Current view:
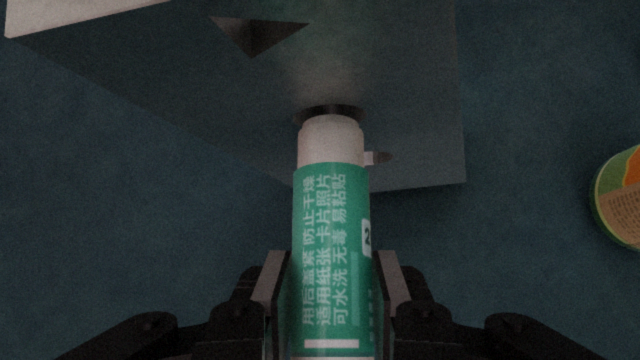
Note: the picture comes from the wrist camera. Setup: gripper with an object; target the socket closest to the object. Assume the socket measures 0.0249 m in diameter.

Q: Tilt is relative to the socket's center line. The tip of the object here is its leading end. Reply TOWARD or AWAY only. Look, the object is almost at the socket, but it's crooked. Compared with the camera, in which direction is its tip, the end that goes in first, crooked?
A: AWAY

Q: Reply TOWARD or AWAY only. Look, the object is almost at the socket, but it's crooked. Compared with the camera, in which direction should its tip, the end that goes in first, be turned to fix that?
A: TOWARD

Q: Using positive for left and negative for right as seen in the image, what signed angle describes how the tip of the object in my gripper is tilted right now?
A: -3°

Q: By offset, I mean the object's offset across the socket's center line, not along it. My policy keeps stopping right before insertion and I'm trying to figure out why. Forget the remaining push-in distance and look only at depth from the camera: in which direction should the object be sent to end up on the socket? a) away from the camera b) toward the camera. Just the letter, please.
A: a

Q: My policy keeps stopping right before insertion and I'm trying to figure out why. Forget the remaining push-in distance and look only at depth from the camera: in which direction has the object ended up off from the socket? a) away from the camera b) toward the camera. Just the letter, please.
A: b

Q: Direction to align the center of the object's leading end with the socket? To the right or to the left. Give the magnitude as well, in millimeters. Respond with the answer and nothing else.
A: 0 mm

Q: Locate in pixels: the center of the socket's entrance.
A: (329, 117)

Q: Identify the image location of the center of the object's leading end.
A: (330, 126)

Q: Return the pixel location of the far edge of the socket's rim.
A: (330, 128)

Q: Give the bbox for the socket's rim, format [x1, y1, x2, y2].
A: [292, 104, 366, 129]

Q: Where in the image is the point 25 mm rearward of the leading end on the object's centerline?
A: (331, 199)

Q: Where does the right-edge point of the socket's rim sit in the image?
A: (366, 115)

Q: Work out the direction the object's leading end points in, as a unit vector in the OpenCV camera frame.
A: [0.00, -0.95, 0.32]

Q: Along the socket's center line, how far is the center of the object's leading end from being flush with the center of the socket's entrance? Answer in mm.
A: 4 mm

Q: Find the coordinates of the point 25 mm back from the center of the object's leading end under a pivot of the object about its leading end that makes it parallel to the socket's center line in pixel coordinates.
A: (335, 201)

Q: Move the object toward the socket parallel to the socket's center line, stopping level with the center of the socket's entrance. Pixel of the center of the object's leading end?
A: (329, 115)

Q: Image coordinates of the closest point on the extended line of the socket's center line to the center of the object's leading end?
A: (330, 128)
